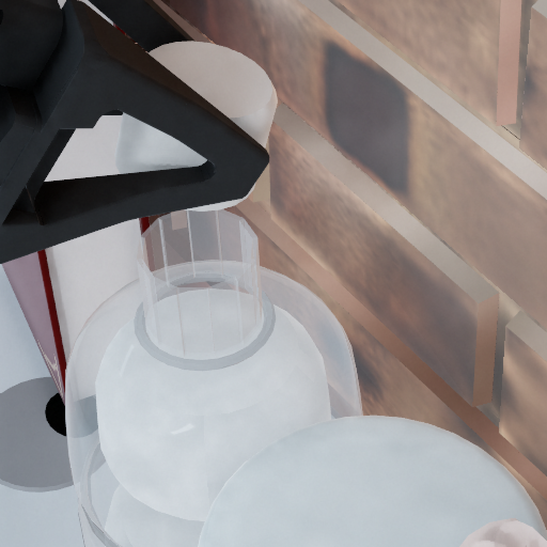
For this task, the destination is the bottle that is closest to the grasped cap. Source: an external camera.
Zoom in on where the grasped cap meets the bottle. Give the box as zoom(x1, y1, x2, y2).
zoom(80, 0, 420, 340)
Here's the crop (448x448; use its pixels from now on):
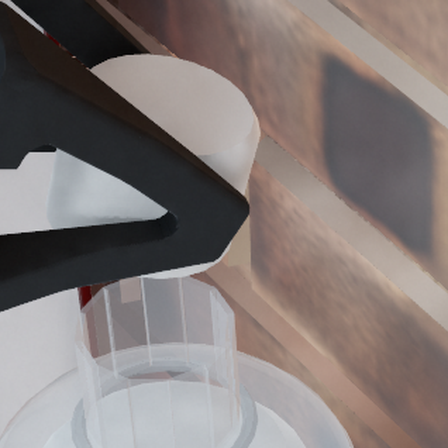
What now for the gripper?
Swing the grasped cap's top 14° left and 2° to the near side, pivoting on its bottom. Move the grasped cap 16 mm to the near side. Then guide it straight on.
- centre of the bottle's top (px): [154, 327]
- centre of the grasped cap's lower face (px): [139, 219]
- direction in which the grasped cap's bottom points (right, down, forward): [-0.20, 0.73, 0.65]
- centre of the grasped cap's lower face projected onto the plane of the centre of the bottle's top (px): [145, 272]
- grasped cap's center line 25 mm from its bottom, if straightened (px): [129, 123]
